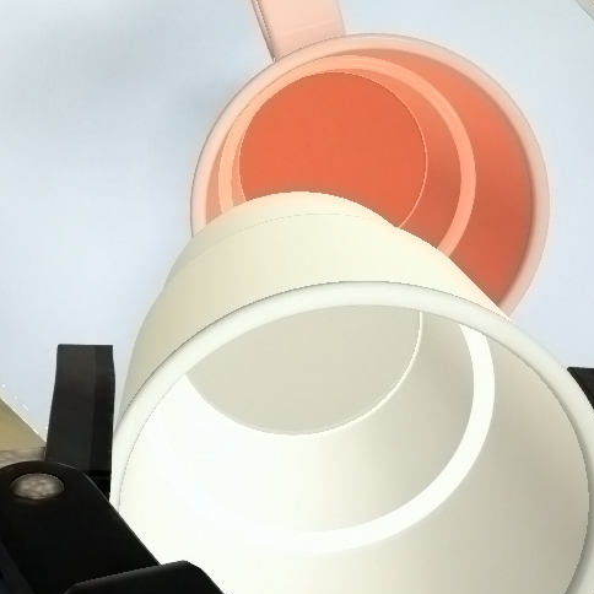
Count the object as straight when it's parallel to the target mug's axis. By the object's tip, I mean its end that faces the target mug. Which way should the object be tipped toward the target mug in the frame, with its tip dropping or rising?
dropping
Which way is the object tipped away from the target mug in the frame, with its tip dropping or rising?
rising
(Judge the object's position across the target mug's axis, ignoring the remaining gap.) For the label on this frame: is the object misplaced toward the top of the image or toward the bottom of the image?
Bottom
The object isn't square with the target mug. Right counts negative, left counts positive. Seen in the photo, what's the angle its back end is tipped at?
-2°
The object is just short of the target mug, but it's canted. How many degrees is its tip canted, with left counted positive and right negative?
+2°
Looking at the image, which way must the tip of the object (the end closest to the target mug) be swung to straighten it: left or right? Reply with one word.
right
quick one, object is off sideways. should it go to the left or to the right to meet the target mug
to the right
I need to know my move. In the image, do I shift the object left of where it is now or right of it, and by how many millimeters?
Right of it, 12.9 mm
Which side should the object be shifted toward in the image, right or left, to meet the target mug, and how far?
Right, 12.9 mm
